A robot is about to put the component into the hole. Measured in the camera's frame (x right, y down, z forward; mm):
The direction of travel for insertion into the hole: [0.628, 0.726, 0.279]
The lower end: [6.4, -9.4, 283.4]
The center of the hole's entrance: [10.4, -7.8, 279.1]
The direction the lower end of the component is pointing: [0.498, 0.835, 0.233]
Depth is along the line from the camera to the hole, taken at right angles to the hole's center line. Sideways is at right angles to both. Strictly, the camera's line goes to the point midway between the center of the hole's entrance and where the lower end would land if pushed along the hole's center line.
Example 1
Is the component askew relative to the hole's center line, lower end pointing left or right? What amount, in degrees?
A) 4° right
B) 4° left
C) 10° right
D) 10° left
D
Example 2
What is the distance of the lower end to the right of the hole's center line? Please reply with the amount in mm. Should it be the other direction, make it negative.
-2
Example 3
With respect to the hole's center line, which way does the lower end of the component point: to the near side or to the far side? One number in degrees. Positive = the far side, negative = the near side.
-3
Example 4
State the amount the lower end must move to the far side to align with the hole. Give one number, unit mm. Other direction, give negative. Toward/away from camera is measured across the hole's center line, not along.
-5
